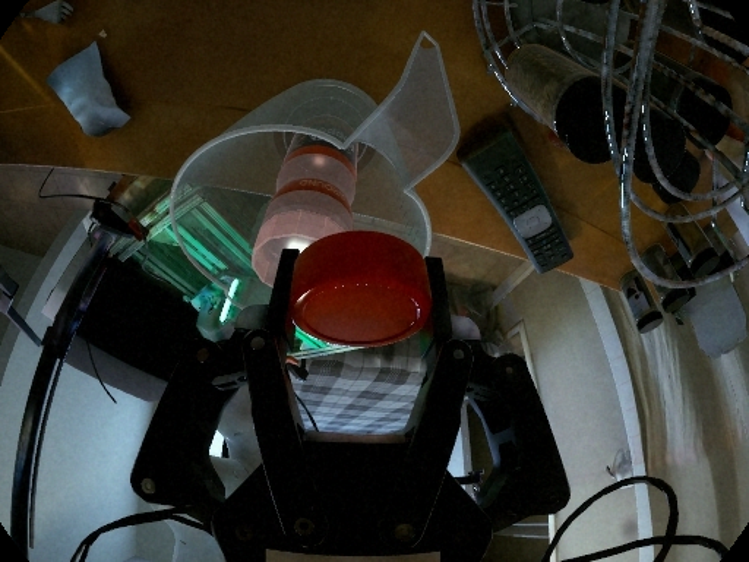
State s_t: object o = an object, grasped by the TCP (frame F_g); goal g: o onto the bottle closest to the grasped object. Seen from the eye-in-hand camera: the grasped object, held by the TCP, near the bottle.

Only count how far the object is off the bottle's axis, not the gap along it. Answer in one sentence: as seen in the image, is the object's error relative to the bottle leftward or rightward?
Its error is rightward.
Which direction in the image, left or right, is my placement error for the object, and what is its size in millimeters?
Right, 27 mm
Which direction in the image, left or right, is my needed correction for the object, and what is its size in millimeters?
Left, 27 mm
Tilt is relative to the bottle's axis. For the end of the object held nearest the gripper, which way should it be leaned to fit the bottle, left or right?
left
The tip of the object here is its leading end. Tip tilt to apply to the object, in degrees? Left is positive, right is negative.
-2°
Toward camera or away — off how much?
18 mm toward the camera.
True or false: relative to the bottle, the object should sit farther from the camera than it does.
True
